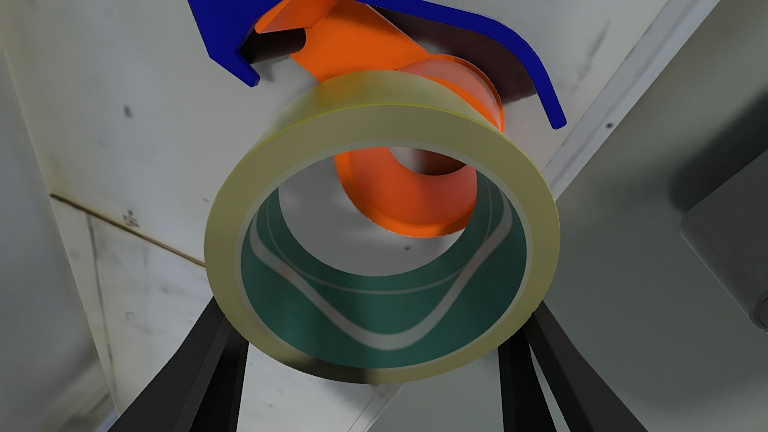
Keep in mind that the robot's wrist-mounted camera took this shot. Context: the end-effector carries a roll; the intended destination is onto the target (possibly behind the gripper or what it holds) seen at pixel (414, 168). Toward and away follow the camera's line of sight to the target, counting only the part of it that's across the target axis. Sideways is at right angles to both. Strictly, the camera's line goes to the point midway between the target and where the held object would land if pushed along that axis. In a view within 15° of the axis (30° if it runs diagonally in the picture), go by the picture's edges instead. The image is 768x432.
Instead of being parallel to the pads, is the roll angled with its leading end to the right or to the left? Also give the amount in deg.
0 degrees
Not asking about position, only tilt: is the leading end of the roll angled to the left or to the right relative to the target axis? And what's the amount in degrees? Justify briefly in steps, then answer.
Leading end at (379, 201)
30 mm back along its center line: (383, 247)
If it were straight, that would be at (353, 247)
The difference has a component of 26.5 px to the right
At about 3.2 px/mm, that's 26.5 / 3.2 = 8.3 mm
Its back end leans asin(8.3 / 30) = 16° that way, so its leading end points to the left
=> left, 16 degrees
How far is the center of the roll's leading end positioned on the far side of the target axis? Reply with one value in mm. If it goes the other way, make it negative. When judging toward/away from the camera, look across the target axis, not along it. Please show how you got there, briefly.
Leading end at (379, 201), target at (414, 168)
Gap along the axis ≈ 23.0 mm
Pushed straight on, it lands at (393, 176)
Its miss has a component of 15.9 px further from the camera
Scale that way ≈ 2.06 px/mm
Offset = 15.9 / 2.06 = 7.7 mm
=> 7.7
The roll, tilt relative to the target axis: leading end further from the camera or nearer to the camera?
further
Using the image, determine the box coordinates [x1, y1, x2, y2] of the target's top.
[333, 78, 504, 238]
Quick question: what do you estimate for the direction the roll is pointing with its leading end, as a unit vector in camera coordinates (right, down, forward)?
[-0.05, -0.52, 0.85]
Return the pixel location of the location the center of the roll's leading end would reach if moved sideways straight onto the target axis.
(402, 193)
